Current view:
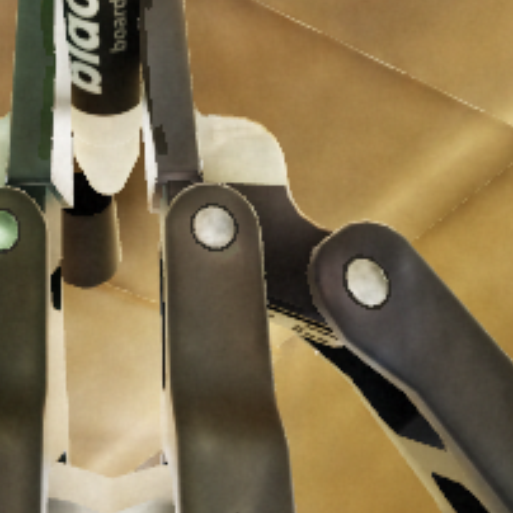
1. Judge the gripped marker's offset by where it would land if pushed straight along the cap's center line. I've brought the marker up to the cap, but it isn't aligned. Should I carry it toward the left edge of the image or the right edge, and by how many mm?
The left edge, 5.9 mm
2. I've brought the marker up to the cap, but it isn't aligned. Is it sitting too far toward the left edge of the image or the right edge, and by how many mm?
The right edge, 5.9 mm
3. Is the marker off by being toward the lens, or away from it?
Toward the lens, 3.6 mm.
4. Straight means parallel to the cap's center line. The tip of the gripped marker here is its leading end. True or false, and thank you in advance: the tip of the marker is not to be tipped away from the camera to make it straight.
True
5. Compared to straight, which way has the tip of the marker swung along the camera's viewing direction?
Away from the camera
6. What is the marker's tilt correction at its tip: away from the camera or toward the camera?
The tip needs 4° toward the camera.
